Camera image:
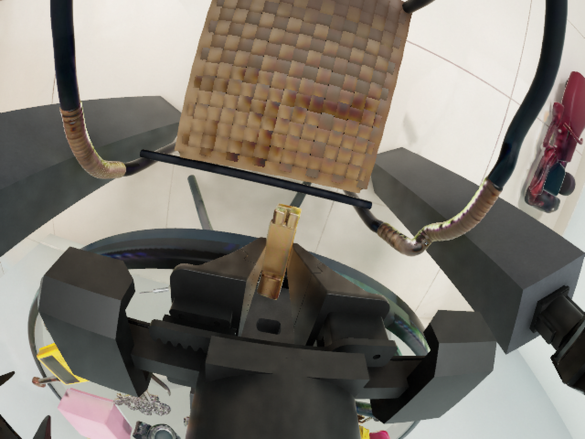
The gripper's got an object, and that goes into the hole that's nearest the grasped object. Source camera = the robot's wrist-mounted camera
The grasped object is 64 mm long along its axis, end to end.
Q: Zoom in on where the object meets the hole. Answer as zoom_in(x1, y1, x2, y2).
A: zoom_in(170, 200, 310, 340)
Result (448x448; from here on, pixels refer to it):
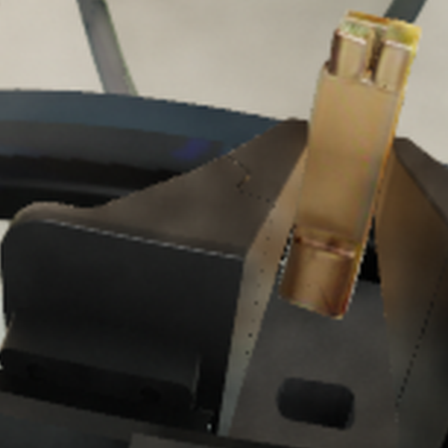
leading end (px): [314, 297]

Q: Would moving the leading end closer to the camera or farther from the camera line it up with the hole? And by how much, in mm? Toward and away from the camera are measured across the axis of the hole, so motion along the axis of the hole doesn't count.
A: farther, 1.7 mm

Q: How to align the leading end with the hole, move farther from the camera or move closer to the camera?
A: farther
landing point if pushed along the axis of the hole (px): [290, 401]
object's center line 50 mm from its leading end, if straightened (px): [365, 85]
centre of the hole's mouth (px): [315, 402]
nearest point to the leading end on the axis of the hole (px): [342, 299]

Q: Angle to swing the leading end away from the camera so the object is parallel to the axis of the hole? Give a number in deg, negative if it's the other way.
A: -5
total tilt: 5°
